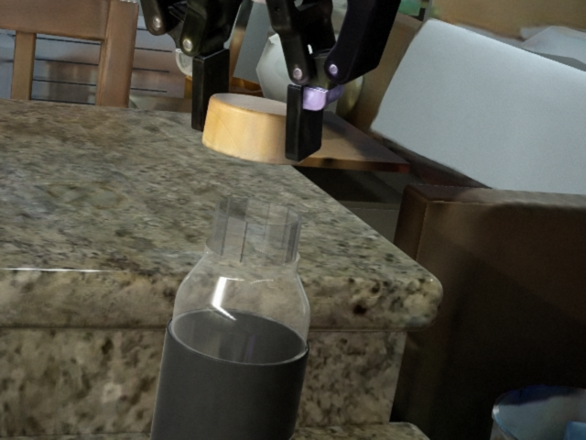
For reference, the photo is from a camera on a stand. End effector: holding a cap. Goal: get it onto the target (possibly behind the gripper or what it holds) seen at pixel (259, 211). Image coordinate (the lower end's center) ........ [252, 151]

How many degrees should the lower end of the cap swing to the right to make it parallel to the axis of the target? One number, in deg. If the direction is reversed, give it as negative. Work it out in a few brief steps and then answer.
Lower end at [252, 151]
20 mm back along its center line: [260, 110]
If it were straight, that would be at [259, 111]
The difference has a component of 1.1 px to the right
At about 2.11 px/mm, that's 1.1 / 2.11 = 0.5 mm
Its rear end leans asin(0.5 / 20) = 1° that way, so its lower end points to the left
=> 1
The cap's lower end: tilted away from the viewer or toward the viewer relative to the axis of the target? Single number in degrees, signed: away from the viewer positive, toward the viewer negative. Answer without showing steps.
-3
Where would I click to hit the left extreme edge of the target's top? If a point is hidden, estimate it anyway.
[214, 204]
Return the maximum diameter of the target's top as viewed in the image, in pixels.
89 px
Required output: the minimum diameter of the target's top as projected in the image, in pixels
25 px
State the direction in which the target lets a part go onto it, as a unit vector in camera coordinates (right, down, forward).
[-0.17, 0.95, 0.28]
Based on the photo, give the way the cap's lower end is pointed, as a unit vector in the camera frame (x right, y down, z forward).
[-0.19, 0.95, 0.23]
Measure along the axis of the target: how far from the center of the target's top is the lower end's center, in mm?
27.7 mm
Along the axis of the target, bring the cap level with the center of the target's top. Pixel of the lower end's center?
[243, 206]
